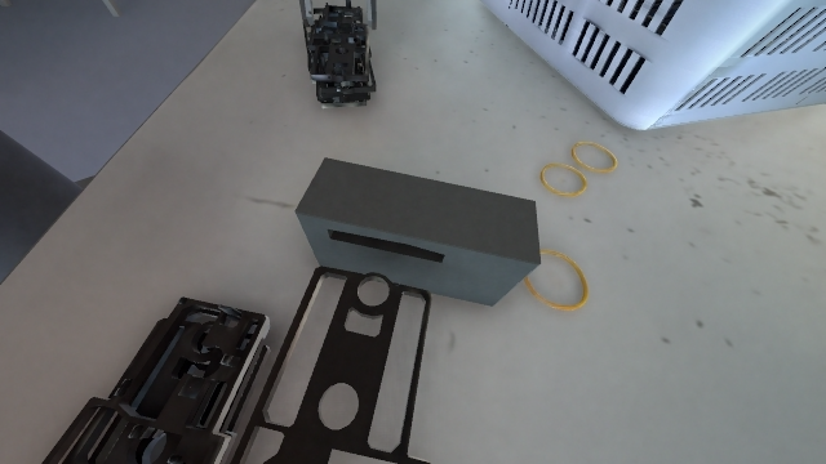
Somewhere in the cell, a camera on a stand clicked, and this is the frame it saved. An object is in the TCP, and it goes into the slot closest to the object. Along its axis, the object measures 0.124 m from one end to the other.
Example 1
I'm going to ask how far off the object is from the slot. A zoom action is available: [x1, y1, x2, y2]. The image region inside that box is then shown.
[170, 154, 480, 464]
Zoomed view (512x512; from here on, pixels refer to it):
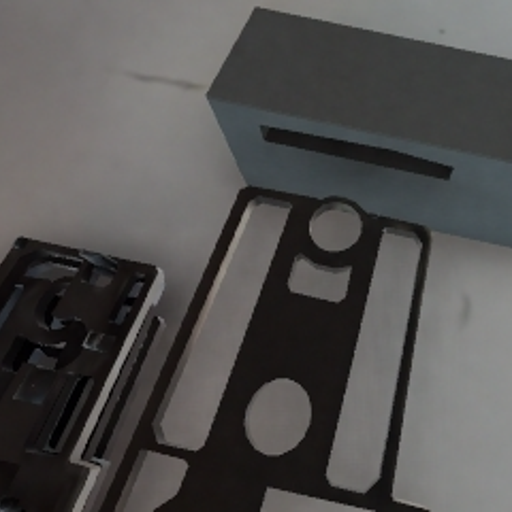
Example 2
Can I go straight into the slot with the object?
Yes. It's lined up and straight, so slide it straight in.
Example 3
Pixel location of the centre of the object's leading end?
[340, 199]
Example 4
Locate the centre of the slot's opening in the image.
[356, 151]
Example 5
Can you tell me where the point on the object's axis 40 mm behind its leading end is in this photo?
[269, 437]
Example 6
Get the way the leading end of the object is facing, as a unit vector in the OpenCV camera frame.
[0.19, -0.81, 0.55]
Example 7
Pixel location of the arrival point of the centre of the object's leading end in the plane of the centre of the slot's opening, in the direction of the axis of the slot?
[354, 151]
